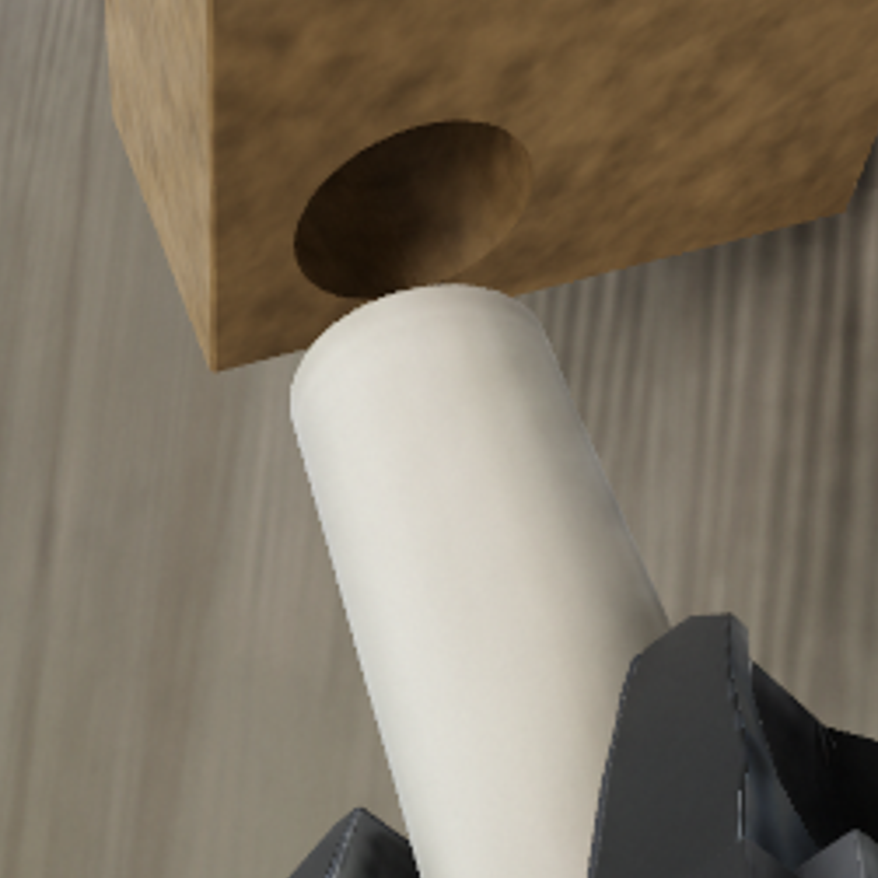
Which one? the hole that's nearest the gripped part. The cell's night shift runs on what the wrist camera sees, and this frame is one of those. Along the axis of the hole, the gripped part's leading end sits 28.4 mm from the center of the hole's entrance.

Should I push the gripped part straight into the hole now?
Not yet. Tilt the gripped part's rear end 4° right and 9° to the far side, pivoting on its leading end. Move the gripped part 0.80 cm right and 1.10 cm to the far side. Then push it straight in.

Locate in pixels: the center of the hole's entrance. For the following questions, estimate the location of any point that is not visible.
(416, 213)

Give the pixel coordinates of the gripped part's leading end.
(419, 376)

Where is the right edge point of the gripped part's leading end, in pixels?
(544, 324)

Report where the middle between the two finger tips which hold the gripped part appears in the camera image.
(573, 794)

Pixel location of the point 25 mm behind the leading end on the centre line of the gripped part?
(481, 555)

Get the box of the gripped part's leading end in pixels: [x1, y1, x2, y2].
[288, 279, 546, 464]

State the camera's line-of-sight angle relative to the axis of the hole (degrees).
54

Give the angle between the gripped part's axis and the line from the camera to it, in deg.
50

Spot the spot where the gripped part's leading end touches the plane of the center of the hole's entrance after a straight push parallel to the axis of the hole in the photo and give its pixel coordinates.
(333, 193)

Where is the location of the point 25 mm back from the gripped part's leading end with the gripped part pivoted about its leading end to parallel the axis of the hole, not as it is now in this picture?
(507, 563)
